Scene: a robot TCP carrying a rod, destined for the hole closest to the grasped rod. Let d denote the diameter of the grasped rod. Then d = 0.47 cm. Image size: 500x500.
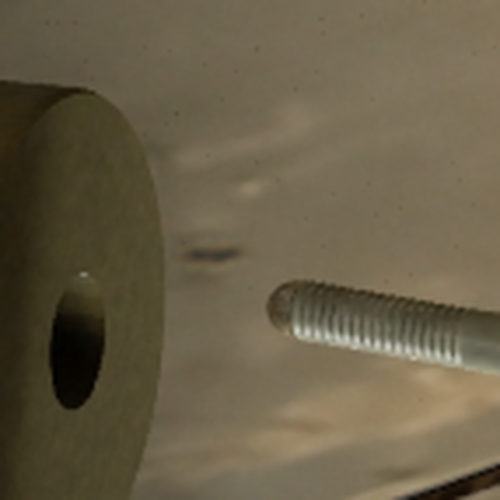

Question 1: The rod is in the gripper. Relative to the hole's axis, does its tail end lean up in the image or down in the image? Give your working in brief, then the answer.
Leading end at [273, 304]
10 mm back along its center line: [397, 326]
If it were straight, that would be at [408, 314]
The difference has a component of 12.9 px down in the image
At about 12.93 px/mm, that's 12.9 / 12.93 = 1.0 mm
Its tail end leans asin(1.0 / 10) = 6° that way, so its leading end points up in the image
Final answer: down

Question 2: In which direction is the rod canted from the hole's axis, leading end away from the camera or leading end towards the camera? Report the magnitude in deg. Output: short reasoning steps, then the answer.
If it were straight, the rod would be seen about 75° from end-on
It's seen about 63° from end-on
Its tail end leans 75 - 63 = 12° towards the camera, so its leading end points away from the camera
Final answer: 12° away

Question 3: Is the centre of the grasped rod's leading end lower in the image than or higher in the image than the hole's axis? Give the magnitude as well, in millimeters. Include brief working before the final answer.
Leading end at [273, 304], hole at [78, 342]
Gap along the axis ≈ 13.0 mm
Pushed straight in, it lands at [95, 291]
Its miss has a component of 51.5 px up in the image
Scale that way ≈ 13.29 px/mm
Offset = 51.5 / 13.29 = 3.9 mm
Final answer: 3.9 mm higher

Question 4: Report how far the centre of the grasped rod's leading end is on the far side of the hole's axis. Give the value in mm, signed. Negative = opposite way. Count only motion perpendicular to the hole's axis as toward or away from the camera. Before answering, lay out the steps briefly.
Leading end at [273, 304], hole at [78, 342]
Gap along the axis ≈ 13.0 mm
Pushed straight in, it lands at [95, 291]
Its miss has a component of 11.8 px away from the camera
Scale that way ≈ 5.16 px/mm
Offset = 11.8 / 5.16 = 2.3 mm
Final answer: 2.3
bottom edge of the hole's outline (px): [72, 411]
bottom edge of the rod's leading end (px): [268, 332]
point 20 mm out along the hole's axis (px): [357, 361]
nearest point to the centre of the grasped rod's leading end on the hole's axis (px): [261, 354]
